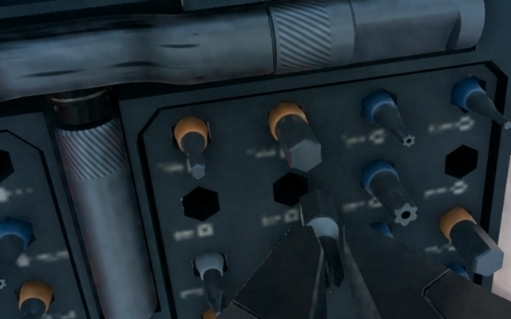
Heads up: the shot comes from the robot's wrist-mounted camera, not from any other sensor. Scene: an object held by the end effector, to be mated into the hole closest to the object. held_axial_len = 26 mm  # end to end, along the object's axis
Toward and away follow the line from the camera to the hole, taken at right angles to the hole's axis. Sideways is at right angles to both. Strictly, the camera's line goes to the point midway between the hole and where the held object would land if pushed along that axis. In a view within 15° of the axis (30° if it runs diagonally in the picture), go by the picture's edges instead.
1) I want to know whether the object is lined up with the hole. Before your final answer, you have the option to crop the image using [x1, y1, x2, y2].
[220, 119, 420, 319]
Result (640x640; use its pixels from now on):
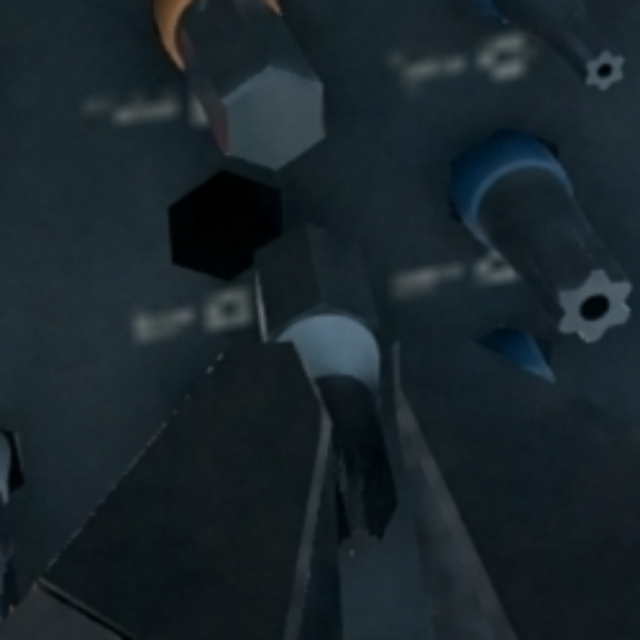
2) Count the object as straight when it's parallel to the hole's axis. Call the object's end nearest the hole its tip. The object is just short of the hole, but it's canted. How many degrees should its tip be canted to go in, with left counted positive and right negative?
+8.5°
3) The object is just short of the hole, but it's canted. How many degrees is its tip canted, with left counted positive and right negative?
-8.5°
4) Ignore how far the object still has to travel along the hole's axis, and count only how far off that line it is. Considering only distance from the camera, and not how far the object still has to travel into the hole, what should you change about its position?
Move it closer to the camera
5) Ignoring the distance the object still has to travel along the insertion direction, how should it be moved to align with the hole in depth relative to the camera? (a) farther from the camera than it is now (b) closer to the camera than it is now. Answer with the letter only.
b
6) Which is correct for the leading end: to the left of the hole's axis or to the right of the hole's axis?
right
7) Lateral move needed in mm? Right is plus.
-3.4 mm
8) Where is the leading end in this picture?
(306, 267)
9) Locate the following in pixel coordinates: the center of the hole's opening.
(226, 226)
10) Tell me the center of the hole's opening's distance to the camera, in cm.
11.9 cm
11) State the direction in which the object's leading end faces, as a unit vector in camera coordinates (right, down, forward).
[-0.01, -0.47, 0.88]
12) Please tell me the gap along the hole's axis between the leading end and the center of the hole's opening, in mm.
2.7 mm
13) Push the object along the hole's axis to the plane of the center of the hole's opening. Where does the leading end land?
(295, 244)
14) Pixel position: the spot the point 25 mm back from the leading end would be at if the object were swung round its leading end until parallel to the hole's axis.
(436, 528)
